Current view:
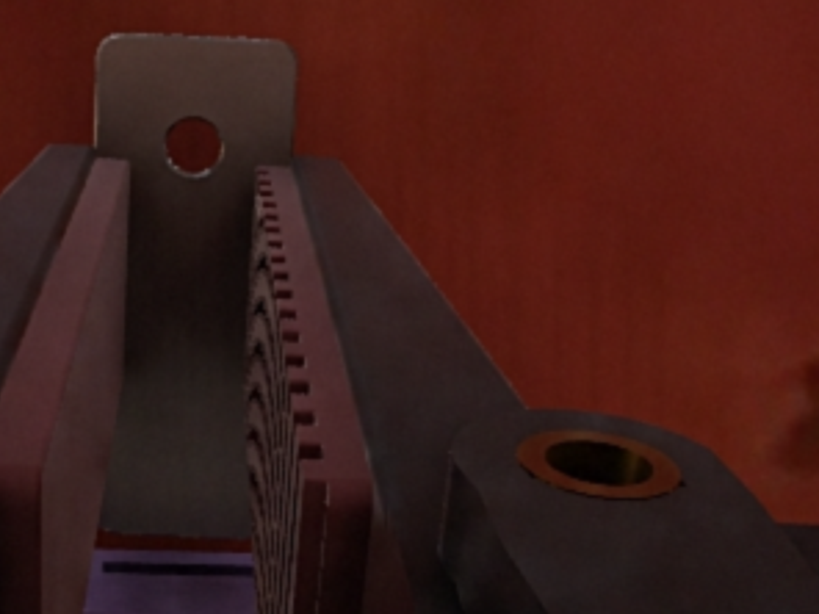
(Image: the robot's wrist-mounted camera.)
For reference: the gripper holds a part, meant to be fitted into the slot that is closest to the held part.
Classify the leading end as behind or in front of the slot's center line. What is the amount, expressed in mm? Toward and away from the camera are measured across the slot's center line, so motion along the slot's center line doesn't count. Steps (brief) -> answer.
Leading end at (178, 535), slot at (199, 569)
Gap along the axis ≈ 3.8 mm
Pushed straight in, it lands at (177, 570)
Its miss has a component of 0.7 px toward the viewer
Scale that way ≈ 4.2 px/mm
Offset = 0.7 / 4.2 = 0.2 mm
Answer: In front, 0.2 mm
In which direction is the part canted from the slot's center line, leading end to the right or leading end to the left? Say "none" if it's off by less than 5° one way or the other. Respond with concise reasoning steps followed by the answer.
Leading end at (178, 535)
30 mm back along its center line: (189, 232)
If it were straight, that would be at (184, 232)
The difference has a component of 5.4 px to the right
At about 10.93 px/mm, that's 5.4 / 10.93 = 0.5 mm
Its tail end leans asin(0.5 / 30) = 1° that way, so its leading end points to the left
Answer: none
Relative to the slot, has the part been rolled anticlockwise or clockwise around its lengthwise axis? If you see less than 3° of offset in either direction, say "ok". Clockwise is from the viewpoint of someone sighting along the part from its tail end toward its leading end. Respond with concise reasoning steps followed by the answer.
Across its leading end, its midline runs from (90, 530) to (266, 539)
Matched to the slot, that would run from (90, 531) to (266, 538)
So it's rolled about 1° clockwise
Answer: ok
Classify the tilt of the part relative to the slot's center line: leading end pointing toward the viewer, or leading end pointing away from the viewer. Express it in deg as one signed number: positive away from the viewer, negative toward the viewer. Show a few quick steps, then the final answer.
If it were straight, the part would be seen about 67° from end-on
It's seen about 67° from end-on
Its tail end leans 67 - 67 = 0°
Answer: 0
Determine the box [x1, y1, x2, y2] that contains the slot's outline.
[101, 561, 296, 577]
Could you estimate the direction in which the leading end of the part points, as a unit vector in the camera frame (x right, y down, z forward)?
[-0.04, 0.94, 0.32]
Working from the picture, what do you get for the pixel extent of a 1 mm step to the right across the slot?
10.1
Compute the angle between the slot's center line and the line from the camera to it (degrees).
65°
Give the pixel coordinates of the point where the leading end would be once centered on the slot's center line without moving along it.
(199, 535)
